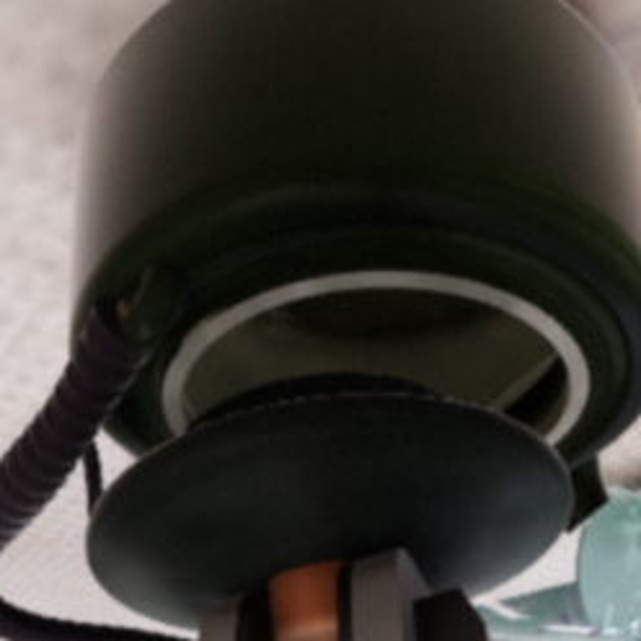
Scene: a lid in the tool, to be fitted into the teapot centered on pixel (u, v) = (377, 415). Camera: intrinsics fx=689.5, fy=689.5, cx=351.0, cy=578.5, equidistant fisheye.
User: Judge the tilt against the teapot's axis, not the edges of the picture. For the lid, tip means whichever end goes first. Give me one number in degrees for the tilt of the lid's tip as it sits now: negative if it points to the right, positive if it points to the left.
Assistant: +6°
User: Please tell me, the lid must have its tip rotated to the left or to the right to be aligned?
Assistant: To the right.
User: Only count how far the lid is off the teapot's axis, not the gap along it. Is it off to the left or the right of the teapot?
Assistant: left
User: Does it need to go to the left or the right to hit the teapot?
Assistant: right
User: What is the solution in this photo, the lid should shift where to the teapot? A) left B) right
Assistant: B
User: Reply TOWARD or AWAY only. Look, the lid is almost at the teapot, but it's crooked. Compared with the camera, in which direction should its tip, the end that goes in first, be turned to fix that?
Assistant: TOWARD
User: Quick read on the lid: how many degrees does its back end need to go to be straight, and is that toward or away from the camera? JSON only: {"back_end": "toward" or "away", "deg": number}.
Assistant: {"back_end": "away", "deg": 5}
